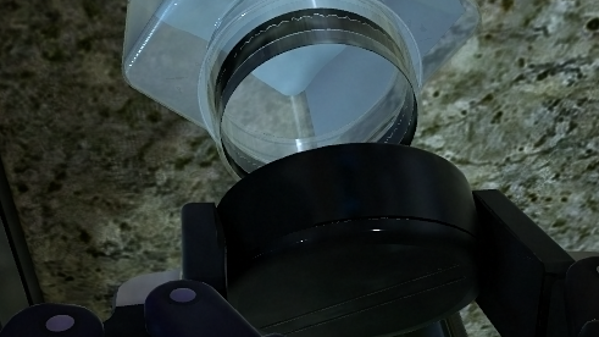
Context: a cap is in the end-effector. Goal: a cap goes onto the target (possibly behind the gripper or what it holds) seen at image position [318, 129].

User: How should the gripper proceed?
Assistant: Swing the cap's tail end 3.8° right and 17.0° closer to the camera, pivoting on its leading end. Move the cap 6.0 mm closer to the camera. Then slide it straight on.

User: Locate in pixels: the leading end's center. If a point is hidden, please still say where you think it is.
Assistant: [339, 214]

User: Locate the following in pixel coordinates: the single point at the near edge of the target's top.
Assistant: [297, 41]

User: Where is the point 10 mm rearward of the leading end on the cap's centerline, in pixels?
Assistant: [346, 255]

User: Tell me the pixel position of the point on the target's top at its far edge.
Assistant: [336, 204]

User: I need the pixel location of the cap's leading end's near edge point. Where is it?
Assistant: [320, 145]

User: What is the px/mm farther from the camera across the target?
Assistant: 3.4

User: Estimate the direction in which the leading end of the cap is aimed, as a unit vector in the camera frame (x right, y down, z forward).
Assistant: [-0.05, -0.84, 0.54]

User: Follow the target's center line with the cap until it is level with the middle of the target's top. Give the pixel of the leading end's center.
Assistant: [324, 148]

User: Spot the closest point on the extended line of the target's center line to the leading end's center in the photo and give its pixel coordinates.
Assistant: [334, 194]

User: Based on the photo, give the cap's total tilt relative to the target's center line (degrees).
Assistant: 17.5
